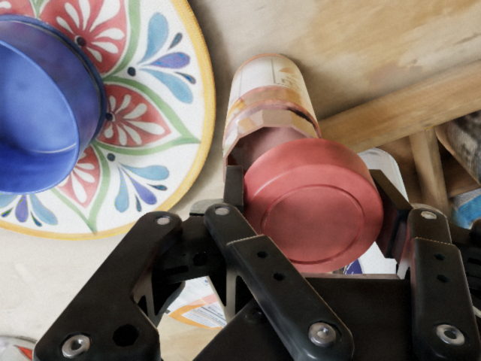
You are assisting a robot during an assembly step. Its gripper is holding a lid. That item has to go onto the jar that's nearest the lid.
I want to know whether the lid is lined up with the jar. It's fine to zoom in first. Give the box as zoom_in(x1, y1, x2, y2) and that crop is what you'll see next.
zoom_in(200, 40, 460, 300)
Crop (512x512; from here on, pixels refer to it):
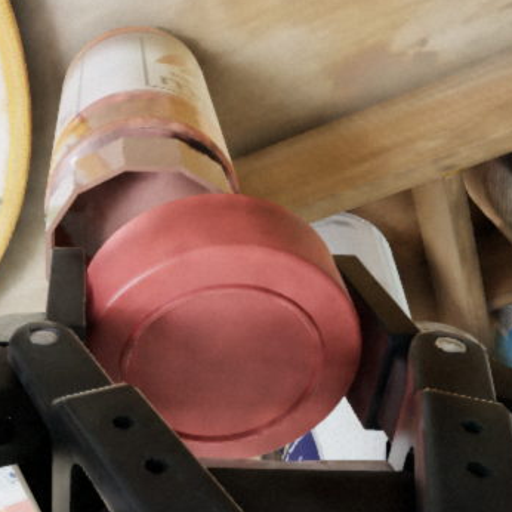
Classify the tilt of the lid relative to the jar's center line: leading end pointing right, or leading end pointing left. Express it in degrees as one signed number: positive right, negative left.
-1.1
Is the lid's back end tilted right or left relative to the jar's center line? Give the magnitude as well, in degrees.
Right, 1.1°
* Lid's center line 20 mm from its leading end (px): (221, 369)
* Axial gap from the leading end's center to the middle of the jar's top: 20 mm
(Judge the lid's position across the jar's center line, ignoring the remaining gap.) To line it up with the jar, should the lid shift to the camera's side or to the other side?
the camera's side
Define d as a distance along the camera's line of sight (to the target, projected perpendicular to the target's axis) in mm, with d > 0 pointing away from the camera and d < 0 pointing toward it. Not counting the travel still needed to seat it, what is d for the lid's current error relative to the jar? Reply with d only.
3
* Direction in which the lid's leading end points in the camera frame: [0.00, -0.55, 0.84]
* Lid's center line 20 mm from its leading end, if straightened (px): (219, 369)
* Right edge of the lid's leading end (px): (339, 287)
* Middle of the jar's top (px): (146, 258)
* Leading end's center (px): (206, 309)
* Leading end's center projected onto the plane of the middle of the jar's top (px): (195, 260)
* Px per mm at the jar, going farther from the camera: 3.5
